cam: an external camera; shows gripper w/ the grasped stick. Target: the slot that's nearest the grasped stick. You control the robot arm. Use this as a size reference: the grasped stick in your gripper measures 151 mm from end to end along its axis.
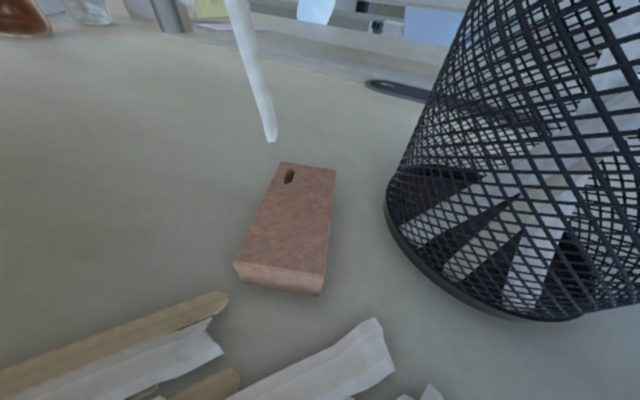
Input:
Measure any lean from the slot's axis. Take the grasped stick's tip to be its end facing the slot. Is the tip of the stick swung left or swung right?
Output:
It's swung right.
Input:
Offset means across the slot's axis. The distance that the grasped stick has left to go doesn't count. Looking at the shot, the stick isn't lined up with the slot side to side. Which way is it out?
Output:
Left
